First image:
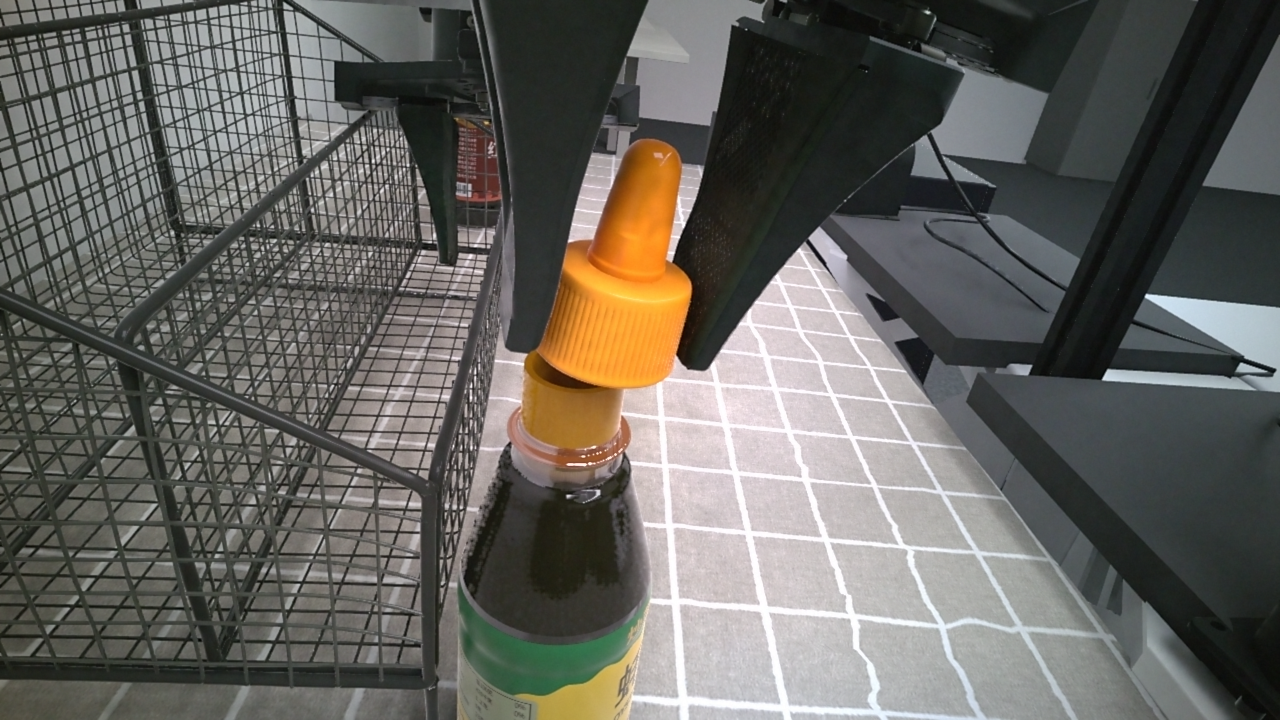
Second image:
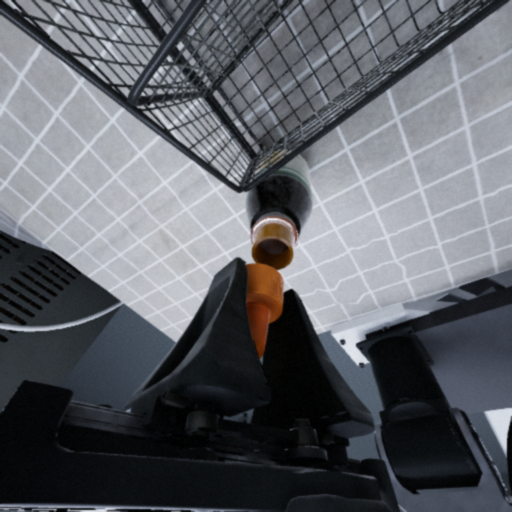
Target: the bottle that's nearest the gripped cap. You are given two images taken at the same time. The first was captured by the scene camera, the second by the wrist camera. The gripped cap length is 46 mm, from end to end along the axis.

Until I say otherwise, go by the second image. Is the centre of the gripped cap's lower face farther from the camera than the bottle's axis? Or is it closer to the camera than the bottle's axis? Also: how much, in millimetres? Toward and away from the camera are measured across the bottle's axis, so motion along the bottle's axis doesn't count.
13 mm farther
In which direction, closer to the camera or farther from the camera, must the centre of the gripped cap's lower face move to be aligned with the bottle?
Closer
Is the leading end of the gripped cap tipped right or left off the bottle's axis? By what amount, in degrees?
4° left
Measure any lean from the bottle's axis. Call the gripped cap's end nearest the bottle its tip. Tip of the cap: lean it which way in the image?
Right
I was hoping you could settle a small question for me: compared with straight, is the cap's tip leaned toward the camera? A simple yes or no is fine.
Yes
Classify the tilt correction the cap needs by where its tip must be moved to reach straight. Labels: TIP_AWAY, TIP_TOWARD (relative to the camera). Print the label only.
TIP_AWAY
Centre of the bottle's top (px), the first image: (575, 365)
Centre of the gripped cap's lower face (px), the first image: (603, 349)
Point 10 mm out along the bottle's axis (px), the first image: (579, 329)
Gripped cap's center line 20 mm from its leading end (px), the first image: (624, 266)
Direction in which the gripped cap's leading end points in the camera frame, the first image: [-0.25, 0.84, 0.48]
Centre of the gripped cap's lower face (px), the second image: (256, 282)
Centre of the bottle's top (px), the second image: (272, 254)
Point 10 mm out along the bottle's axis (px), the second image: (270, 264)
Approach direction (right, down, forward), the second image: [0.13, -0.58, 0.80]
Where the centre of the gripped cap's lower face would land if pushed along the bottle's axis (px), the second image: (259, 268)
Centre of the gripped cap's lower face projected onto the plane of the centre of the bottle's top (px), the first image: (597, 397)
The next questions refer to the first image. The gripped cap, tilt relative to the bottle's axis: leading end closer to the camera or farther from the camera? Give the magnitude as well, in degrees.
0°
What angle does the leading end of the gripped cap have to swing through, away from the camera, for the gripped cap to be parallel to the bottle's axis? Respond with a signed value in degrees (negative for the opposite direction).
0
